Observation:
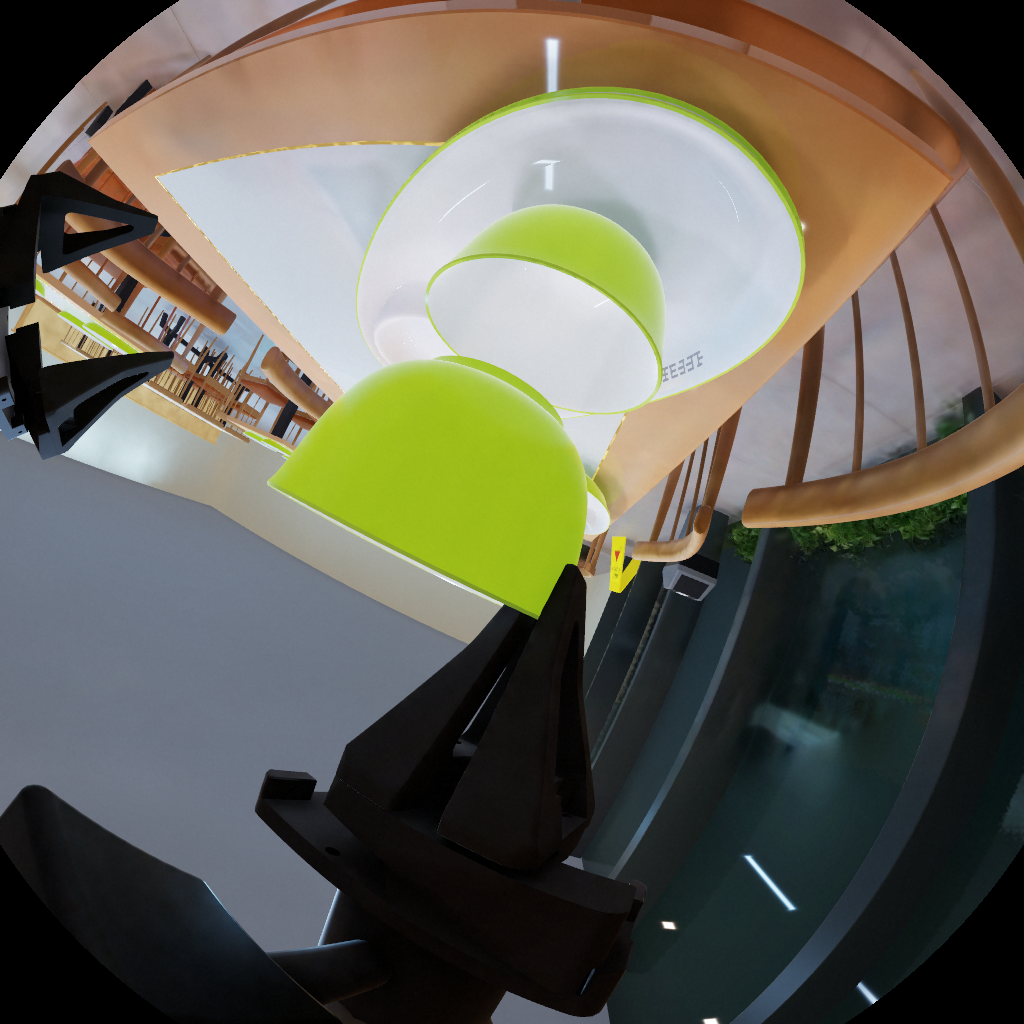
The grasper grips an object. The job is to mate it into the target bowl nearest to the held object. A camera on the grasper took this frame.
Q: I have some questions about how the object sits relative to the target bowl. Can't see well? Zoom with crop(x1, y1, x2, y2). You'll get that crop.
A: crop(260, 180, 820, 740)
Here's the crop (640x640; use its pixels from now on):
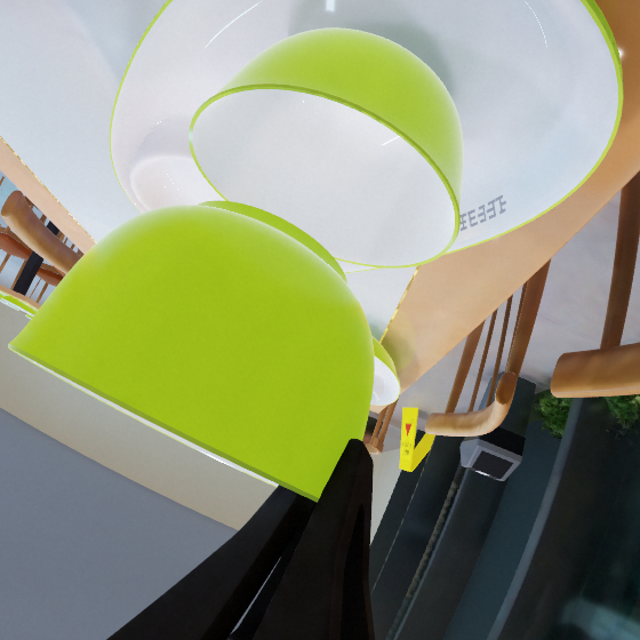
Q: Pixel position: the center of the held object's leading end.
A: (264, 258)
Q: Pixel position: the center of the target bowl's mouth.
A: (317, 192)
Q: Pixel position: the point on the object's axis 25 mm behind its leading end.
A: (231, 321)
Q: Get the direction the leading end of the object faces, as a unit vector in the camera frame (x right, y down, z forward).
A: [0.41, -0.88, 0.22]
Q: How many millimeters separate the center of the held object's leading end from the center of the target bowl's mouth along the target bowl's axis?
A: 40.5 mm
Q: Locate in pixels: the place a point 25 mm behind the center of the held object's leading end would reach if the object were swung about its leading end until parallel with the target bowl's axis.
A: (233, 324)
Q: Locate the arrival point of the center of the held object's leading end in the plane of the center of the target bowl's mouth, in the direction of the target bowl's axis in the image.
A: (309, 167)
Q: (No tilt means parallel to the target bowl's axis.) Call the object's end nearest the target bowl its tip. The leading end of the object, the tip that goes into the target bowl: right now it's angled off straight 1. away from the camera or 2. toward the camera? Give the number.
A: 1
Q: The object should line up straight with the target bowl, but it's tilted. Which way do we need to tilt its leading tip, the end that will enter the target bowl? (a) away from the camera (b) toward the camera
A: b
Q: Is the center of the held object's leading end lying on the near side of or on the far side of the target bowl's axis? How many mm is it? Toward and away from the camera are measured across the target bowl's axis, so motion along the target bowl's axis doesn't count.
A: 14.0 mm to the near side
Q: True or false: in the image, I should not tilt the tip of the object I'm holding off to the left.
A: False
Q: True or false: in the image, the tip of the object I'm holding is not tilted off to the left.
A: True
